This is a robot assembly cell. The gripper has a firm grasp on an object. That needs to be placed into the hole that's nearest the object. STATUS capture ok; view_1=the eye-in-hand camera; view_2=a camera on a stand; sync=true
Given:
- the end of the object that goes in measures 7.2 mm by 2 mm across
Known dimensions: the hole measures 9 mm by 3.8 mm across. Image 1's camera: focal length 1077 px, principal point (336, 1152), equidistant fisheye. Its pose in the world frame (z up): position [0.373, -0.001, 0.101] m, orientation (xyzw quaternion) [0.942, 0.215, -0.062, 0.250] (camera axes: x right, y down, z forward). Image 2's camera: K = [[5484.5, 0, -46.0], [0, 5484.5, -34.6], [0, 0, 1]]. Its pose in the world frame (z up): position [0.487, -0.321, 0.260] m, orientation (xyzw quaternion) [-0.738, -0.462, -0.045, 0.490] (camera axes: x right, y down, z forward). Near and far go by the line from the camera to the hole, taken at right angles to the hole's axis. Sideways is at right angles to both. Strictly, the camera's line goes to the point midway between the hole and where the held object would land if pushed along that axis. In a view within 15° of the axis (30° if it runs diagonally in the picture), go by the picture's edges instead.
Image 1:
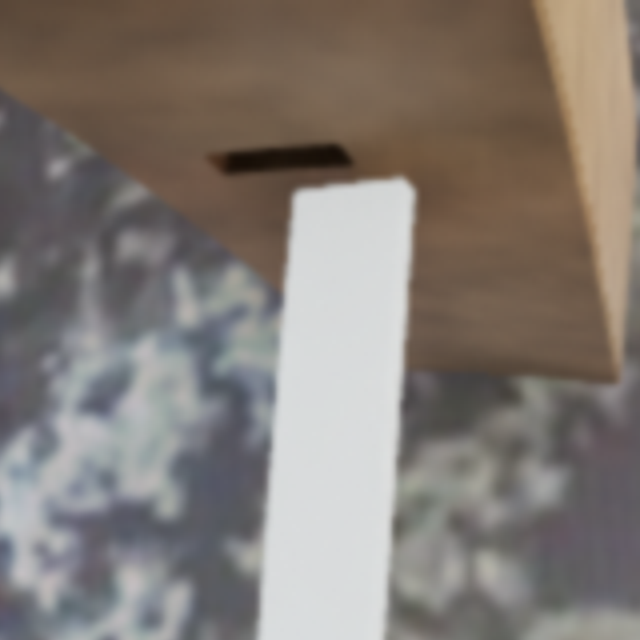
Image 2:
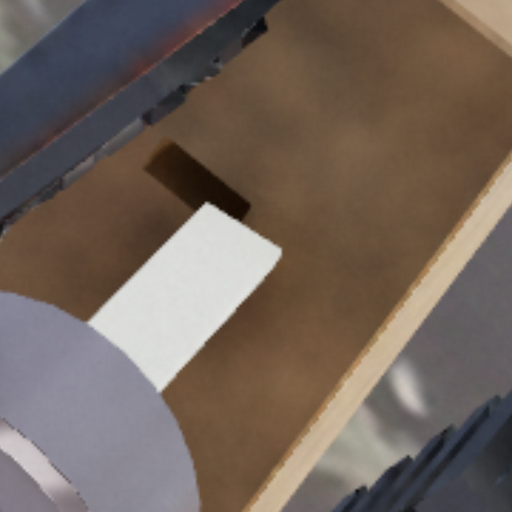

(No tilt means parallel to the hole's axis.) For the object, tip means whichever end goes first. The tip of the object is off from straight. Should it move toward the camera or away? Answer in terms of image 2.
toward

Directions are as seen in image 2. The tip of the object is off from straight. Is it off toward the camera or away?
away

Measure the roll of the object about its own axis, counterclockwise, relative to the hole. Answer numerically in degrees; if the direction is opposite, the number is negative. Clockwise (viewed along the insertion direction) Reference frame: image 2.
6

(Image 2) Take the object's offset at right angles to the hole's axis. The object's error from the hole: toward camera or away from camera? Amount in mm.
Toward camera, 2 mm.

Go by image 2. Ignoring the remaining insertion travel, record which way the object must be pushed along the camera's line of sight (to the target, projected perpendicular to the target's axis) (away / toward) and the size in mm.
Away, 2 mm
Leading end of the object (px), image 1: (354, 189)
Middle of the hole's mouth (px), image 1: (279, 159)
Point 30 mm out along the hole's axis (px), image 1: (245, 583)
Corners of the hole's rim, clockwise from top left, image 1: (201, 155), (339, 143), (356, 166), (224, 175)
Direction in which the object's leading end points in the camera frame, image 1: [0.07, -0.94, -0.35]
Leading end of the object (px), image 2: (239, 235)
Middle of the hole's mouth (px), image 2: (196, 186)
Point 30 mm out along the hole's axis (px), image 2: (41, 328)
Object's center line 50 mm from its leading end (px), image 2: (41, 444)
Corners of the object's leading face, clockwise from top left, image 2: (206, 200), (284, 249), (272, 269), (195, 220)
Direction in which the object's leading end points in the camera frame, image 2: [0.33, -0.25, 0.91]
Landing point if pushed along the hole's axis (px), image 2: (254, 221)
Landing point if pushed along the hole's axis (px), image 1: (357, 149)

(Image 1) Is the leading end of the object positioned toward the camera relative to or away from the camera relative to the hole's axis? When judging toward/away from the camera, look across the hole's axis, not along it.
Toward

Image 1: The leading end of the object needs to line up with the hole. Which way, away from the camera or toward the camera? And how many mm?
Away, 3 mm
